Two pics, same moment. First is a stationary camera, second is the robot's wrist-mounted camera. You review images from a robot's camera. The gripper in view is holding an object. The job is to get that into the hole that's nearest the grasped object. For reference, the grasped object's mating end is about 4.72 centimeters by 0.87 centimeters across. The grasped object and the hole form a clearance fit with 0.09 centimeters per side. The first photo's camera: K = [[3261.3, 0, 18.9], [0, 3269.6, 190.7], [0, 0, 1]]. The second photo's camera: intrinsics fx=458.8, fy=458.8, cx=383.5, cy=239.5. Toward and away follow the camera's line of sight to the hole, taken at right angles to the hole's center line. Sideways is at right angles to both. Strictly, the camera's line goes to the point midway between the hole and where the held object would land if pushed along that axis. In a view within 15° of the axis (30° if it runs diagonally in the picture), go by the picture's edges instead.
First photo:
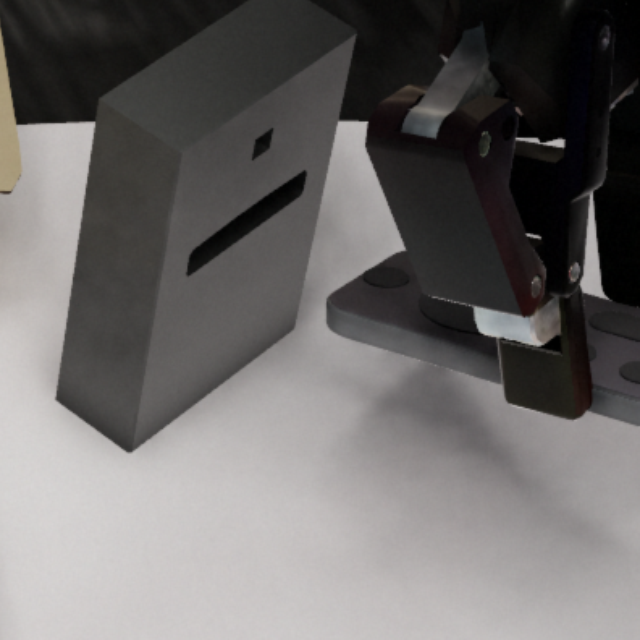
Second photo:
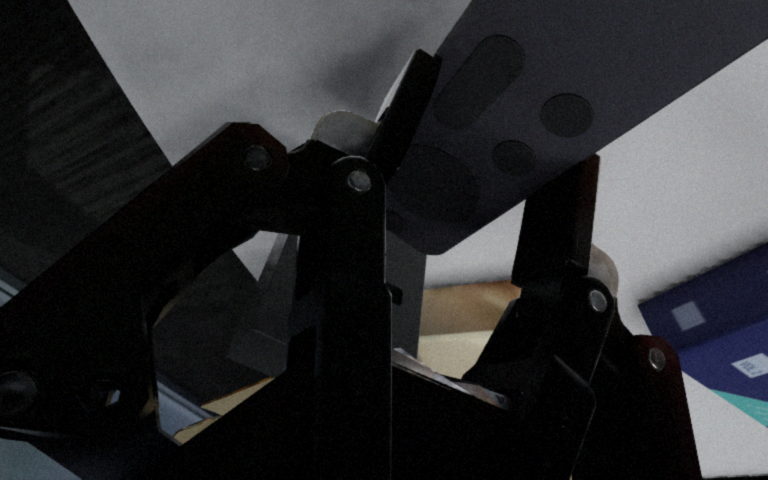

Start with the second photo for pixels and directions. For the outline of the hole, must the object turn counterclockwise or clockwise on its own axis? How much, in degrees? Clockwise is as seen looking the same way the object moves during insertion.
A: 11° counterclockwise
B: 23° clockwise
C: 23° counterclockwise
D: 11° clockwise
A

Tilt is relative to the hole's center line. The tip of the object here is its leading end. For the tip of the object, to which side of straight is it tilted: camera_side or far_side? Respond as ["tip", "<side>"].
["tip", "far_side"]

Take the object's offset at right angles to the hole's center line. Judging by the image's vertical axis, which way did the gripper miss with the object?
Up

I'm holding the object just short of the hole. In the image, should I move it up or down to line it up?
down

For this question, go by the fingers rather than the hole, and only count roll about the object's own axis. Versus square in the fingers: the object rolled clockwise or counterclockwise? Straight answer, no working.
clockwise

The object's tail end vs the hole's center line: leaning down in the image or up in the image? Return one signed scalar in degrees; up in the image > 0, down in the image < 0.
-1

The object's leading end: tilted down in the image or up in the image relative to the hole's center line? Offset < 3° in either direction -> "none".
none
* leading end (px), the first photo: (360, 285)
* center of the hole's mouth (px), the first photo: (247, 221)
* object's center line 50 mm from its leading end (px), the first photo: (529, 334)
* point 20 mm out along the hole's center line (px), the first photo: (306, 260)
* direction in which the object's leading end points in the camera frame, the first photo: [-0.80, -0.23, 0.56]
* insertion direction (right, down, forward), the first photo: [-0.73, -0.51, 0.46]
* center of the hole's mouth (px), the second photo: (357, 275)
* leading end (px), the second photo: (389, 222)
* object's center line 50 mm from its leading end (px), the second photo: (455, 157)
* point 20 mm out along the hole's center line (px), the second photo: (382, 252)
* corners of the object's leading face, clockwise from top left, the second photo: (355, 187), (430, 242), (422, 256), (345, 201)
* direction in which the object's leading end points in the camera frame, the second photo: [-0.40, 0.37, 0.84]
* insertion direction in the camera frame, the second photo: [-0.55, 0.53, 0.64]
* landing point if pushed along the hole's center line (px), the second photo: (347, 264)
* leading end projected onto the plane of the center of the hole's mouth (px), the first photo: (261, 218)

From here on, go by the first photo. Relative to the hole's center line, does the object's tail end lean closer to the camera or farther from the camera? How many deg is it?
closer, 8°

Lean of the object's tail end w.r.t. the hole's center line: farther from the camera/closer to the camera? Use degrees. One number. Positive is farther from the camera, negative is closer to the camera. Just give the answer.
-8
